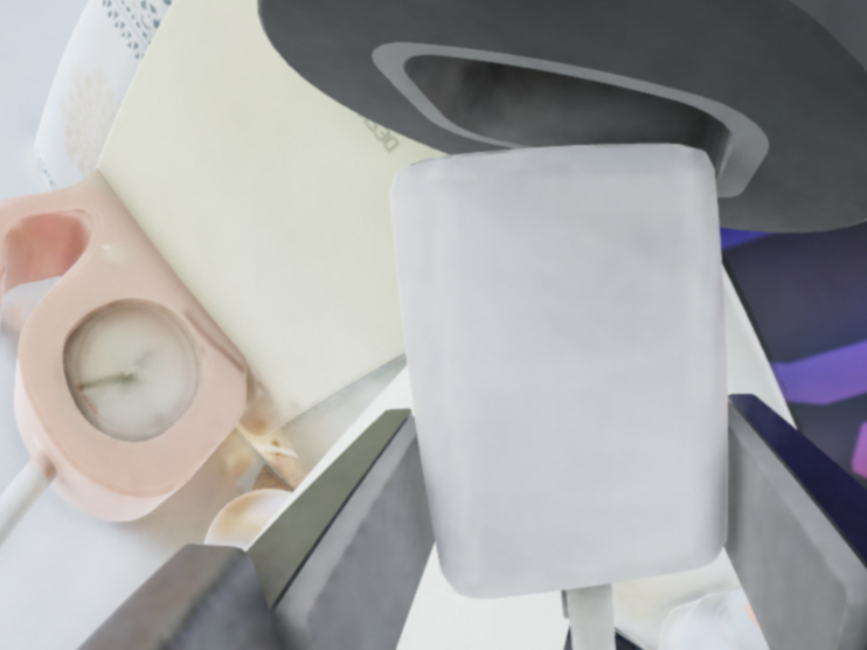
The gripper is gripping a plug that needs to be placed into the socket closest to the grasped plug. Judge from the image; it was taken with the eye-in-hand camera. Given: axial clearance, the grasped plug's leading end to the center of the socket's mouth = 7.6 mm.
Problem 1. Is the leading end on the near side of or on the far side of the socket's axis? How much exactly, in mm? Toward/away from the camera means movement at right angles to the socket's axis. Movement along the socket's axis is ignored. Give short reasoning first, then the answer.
Leading end at (548, 163), socket at (568, 122)
Gap along the axis ≈ 7.6 mm
Pushed straight in, it lands at (564, 113)
Its miss has a component of 7.9 px to the near side
Scale that way ≈ 2.45 px/mm
Offset = 7.9 / 2.45 = 3.2 mm
Answer: 3.2 mm to the near side

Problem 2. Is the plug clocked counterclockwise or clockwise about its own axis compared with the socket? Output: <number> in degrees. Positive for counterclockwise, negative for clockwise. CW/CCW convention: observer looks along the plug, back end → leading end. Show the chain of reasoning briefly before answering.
Across its leading end, its midline runs from (401, 178) to (687, 159)
Matched to the socket, that would run from (412, 184) to (695, 152)
So it's rolled about 15° clockwise
Answer: -15

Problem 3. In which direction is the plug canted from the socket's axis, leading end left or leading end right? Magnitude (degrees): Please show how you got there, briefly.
Leading end at (548, 163)
50 mm back along its center line: (578, 523)
If it were straight, that would be at (445, 520)
The difference has a component of 130.9 px right
At about 7.07 px/mm, that's 130.9 / 7.07 = 18.5 mm
Its back end leans asin(18.5 / 50) = 22° that way, so its leading end points left
Answer: 22° left

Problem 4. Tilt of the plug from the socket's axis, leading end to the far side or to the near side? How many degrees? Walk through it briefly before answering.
If it were straight, the plug would be seen about 75° from end-on
It's seen about 79° from end-on
Its back end leans 79 - 75 = 4° to the far side, so its leading end points to the near side
Answer: 4° to the near side

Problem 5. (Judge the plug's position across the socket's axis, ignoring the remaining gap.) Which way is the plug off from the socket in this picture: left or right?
left

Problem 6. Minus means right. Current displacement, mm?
0.9 mm

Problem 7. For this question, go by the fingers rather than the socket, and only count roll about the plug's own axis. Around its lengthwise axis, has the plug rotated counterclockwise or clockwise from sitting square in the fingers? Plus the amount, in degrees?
7° clockwise
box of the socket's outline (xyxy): [383, 50, 744, 194]
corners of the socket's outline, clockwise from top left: (383, 50), (744, 121), (712, 194), (457, 132)
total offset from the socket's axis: 3.3 mm
